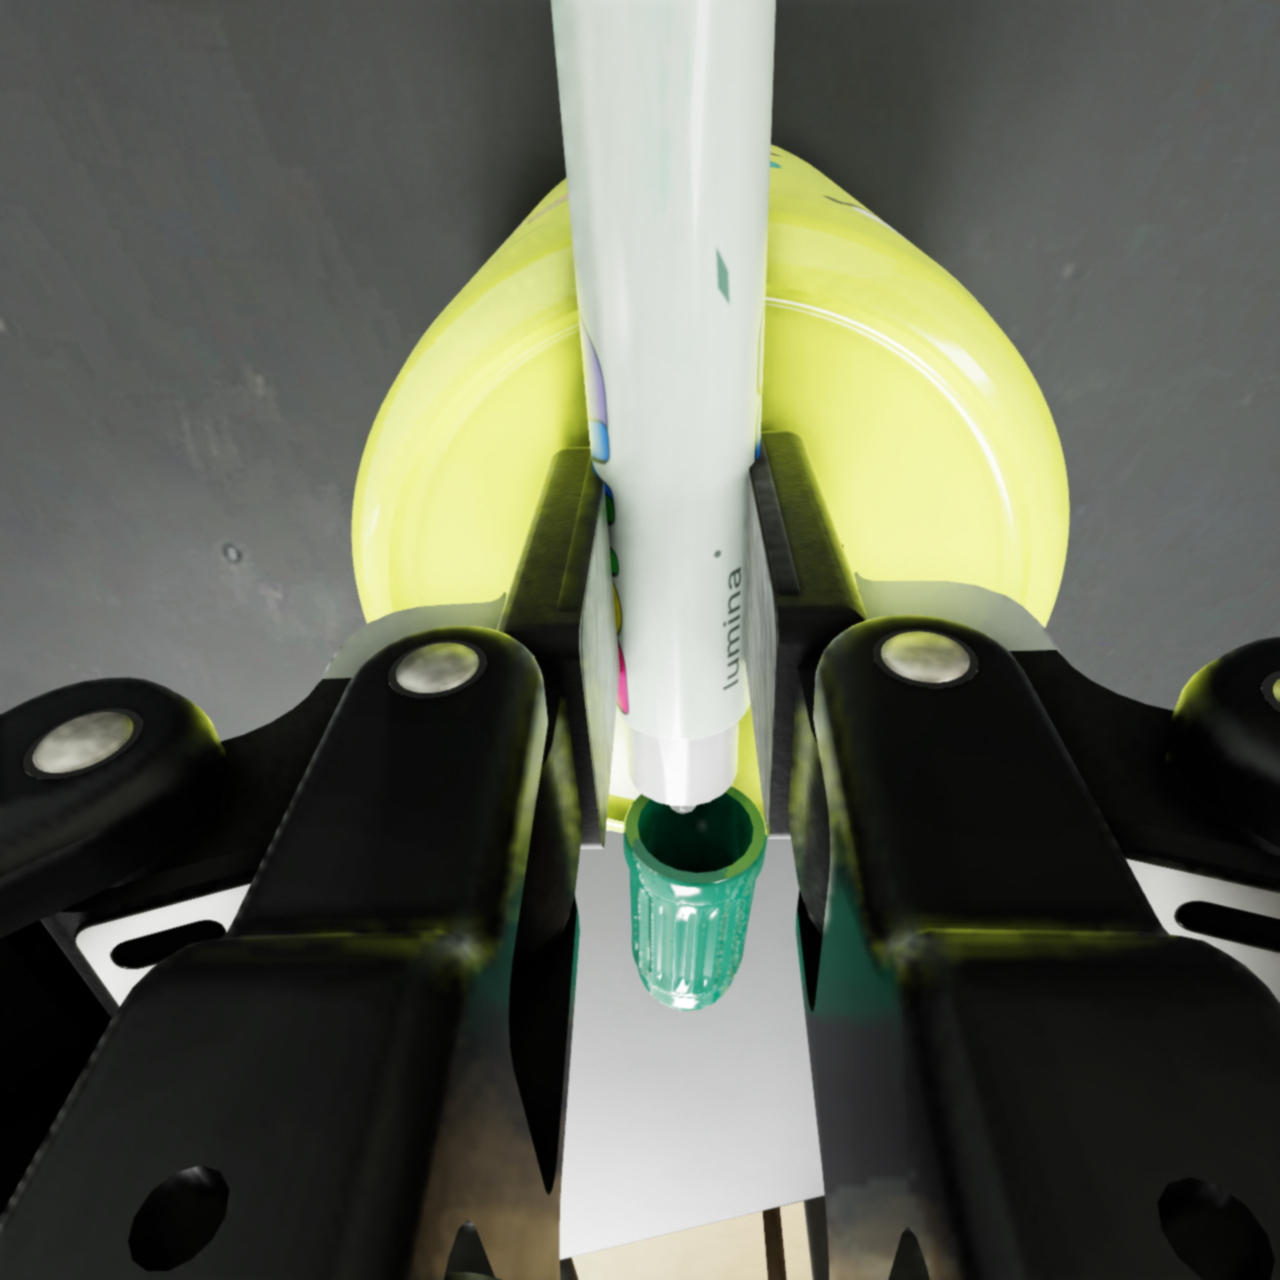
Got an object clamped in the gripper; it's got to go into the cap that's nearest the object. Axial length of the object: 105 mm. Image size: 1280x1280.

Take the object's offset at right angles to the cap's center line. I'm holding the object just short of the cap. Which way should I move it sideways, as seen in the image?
Right.
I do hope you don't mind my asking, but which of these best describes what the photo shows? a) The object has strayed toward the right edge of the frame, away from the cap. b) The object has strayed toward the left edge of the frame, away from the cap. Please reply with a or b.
b
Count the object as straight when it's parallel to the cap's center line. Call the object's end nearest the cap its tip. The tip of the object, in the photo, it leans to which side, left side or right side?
right
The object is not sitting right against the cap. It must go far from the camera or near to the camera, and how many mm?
Near to the camera, by 1.5 mm.
